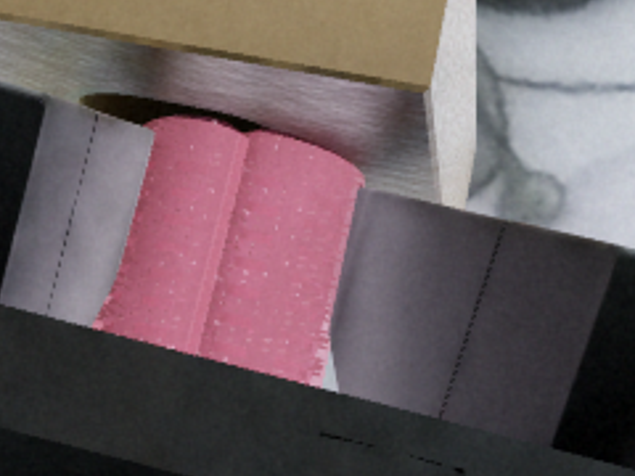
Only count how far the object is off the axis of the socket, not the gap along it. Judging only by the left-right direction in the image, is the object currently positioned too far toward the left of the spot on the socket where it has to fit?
No
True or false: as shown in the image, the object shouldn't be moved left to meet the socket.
False
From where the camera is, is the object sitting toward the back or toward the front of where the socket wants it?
front
